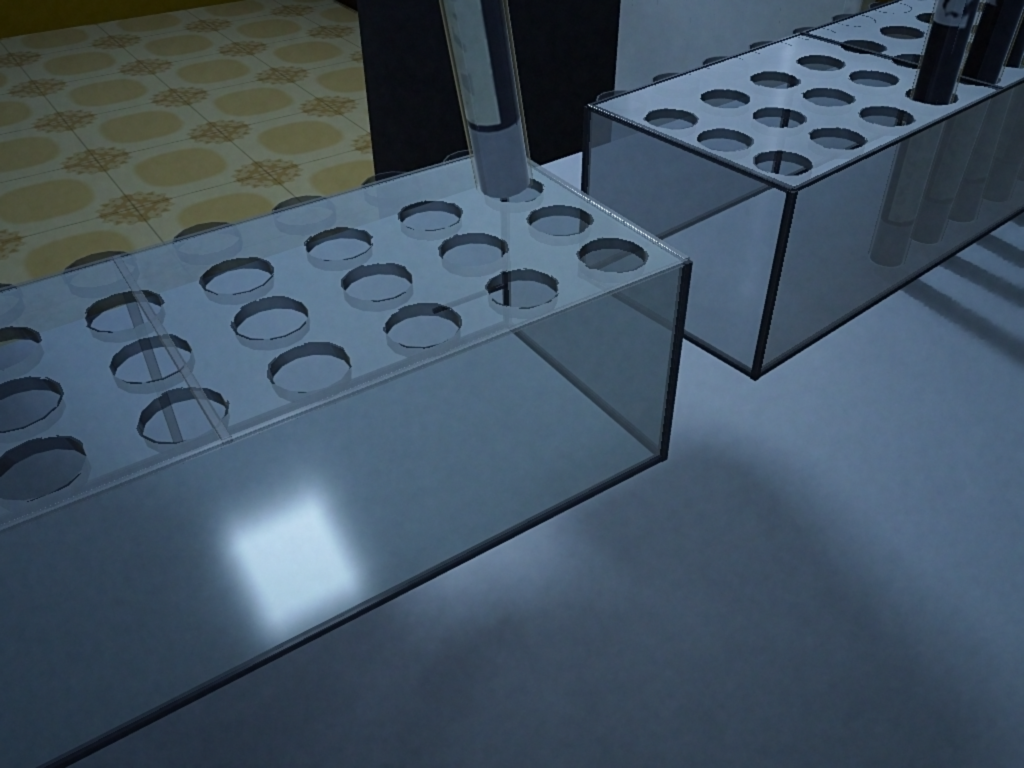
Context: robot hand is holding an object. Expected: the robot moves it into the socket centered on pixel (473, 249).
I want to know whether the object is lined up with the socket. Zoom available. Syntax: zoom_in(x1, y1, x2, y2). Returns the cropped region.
zoom_in(310, 0, 710, 400)
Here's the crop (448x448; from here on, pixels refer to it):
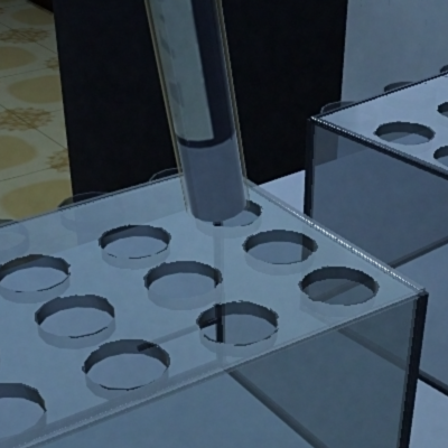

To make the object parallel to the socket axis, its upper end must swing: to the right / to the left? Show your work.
Leading end at [218, 206]
20 mm back along its center line: [196, 77]
If it were straight, that would be at [217, 69]
The difference has a component of 21.4 px to the left
At about 7.44 px/mm, that's 21.4 / 7.44 = 2.9 mm
Its upper end leans asin(2.9 / 20) = 8° that way, so its leading end points to the right
Final answer: Right

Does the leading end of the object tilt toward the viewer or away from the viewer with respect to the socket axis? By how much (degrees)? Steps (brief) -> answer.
If it were straight, the object would be seen about 65° from end-on
It's seen about 58° from end-on
Its upper end leans 65 - 58 = 7° toward the viewer, so its leading end points away from the viewer
Final answer: Away, 7 deg

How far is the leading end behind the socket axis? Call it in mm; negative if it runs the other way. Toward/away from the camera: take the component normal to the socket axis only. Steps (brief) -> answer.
Leading end at [218, 206], socket at [183, 279]
Gap along the axis ≈ 13.2 mm
Pushed straight in, it lands at [218, 284]
Its miss has a component of 5.8 px toward the viewer
Scale that way ≈ 3.17 px/mm
Offset = 5.8 / 3.17 = 1.8 mm
Final answer: -1.8
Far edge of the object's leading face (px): [217, 188]
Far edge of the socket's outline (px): [183, 261]
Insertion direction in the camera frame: [0.00, 0.79, 0.61]
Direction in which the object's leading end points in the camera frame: [0.14, 0.70, 0.70]
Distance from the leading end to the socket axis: 5.9 mm
